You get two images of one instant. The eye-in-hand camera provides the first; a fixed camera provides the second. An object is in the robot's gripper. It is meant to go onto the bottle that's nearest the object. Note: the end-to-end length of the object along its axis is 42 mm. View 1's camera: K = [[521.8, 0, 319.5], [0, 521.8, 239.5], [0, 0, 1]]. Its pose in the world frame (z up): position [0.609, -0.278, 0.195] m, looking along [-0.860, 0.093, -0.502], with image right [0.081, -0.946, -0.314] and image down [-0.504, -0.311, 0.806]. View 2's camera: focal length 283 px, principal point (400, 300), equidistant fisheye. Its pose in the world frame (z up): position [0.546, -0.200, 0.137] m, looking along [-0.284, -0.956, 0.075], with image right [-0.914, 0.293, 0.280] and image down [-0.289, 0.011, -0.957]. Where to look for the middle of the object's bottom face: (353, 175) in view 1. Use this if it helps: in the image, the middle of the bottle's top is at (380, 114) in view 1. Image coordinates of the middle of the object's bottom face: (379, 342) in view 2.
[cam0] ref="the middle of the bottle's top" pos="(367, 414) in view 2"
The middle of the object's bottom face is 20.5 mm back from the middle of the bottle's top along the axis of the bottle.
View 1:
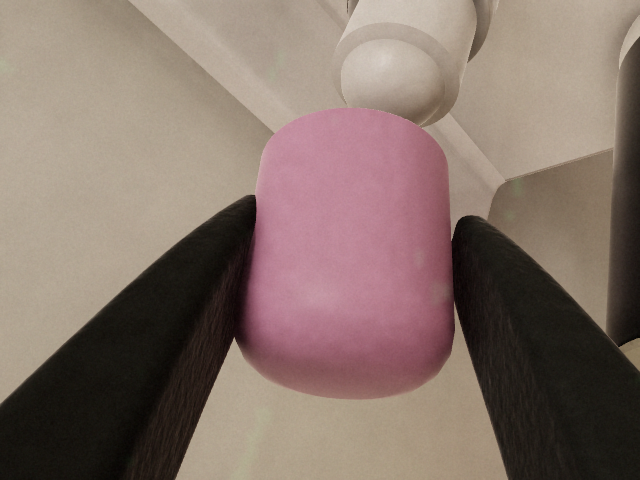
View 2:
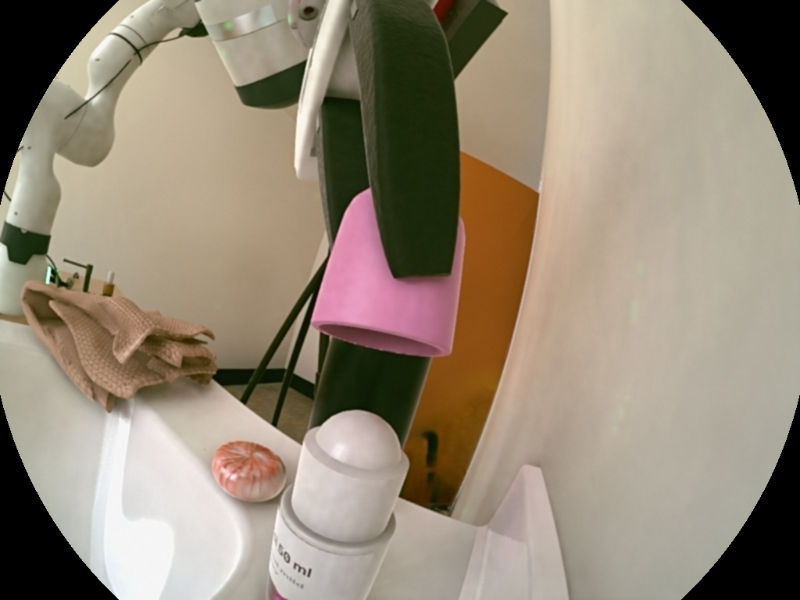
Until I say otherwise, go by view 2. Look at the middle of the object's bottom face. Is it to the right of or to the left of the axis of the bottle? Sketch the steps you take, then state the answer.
Leading end at (379, 342), bottle at (367, 414)
Gap along the axis ≈ 20.5 mm
Pushed straight on, it lands at (359, 414)
Its miss has a component of 8.3 px to the left
Scale that way ≈ 3.72 px/mm
Offset = 8.3 / 3.72 = 2.2 mm
Answer: left
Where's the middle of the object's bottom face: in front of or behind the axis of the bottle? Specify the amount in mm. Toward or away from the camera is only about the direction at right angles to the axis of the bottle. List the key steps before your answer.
View 2: leading end at (379, 342), bottle at (367, 414)
View 1: leading end at (353, 175), bottle at (380, 114)
Let g be the gap along the axis, d the offset away from view 2's camera, and s the offset to the right in view 2
s ≈ -2.2 mm
In view 2 it looks 18.8 mm out along the axis: 0.94 g + 0.34 d + 0.01 s = 18.8
In view 1 it looks -0.9 mm across the axis (right is positive): 0.98 d - 0.2 s = -0.9
Solving: g = 20.5 mm, d = -1.4 mm
Answer: 1.4 mm in front
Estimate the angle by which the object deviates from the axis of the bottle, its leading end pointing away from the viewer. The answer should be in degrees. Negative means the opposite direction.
-13
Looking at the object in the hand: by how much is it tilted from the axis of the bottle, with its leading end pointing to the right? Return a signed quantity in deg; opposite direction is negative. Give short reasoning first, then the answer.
Leading end at (379, 342)
10 mm back along its center line: (387, 305)
If it were straight, that would be at (390, 305)
The difference has a component of 3.0 px to the left
At about 3.82 px/mm, that's 3.0 / 3.82 = 0.8 mm
Its back end leans asin(0.8 / 10) = 5° that way, so its leading end points to the right
Answer: +5
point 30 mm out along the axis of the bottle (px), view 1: (340, 221)
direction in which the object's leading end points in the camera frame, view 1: [0.09, -0.85, 0.52]
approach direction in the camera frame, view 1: [0.31, -0.81, 0.50]
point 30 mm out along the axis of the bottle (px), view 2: (398, 309)
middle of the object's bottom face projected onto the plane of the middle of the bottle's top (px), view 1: (379, 105)
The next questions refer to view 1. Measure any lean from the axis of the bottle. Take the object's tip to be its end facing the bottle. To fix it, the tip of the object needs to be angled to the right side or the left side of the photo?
It needs to be angled to the right side.
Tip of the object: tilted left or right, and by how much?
Left by 13°
